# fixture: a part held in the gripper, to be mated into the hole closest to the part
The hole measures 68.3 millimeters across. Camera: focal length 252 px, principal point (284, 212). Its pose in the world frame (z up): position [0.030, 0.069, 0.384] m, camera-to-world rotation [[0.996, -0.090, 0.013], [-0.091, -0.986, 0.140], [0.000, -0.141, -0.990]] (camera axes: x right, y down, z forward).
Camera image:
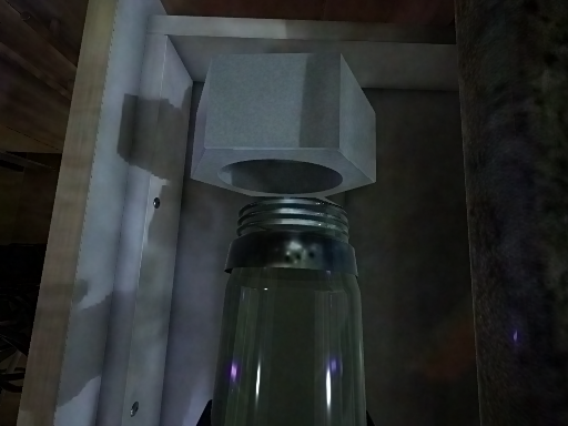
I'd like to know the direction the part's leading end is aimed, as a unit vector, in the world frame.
[0.14, 0.97, -0.19]

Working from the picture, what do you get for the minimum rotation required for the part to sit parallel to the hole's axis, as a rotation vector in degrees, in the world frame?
[11, -1, 1]

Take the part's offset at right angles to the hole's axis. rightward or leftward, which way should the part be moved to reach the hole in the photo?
leftward

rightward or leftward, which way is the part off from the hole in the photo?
rightward

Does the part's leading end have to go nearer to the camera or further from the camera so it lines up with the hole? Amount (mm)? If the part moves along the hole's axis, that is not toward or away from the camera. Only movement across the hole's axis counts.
Unclear from this view: somewhere between 8 mm nearer and 2 mm further. A closer look or another angle would help.

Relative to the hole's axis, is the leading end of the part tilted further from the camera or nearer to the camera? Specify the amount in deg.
10.7° further

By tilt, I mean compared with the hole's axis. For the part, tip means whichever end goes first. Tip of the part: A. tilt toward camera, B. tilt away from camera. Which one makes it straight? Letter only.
A

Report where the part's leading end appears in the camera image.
(292, 217)

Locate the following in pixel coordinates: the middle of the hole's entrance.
(280, 180)

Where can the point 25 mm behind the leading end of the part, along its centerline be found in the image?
(291, 261)

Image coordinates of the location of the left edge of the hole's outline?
(219, 178)

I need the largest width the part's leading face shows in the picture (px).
110

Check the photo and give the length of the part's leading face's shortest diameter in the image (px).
34

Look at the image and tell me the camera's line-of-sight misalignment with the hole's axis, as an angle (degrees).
74.6

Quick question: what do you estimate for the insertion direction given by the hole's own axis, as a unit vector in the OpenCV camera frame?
[0.04, -0.99, 0.14]

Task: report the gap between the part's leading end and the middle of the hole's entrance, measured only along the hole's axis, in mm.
20

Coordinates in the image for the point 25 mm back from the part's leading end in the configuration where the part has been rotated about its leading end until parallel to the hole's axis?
(291, 262)

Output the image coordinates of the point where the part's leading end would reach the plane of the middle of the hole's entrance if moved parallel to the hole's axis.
(294, 184)
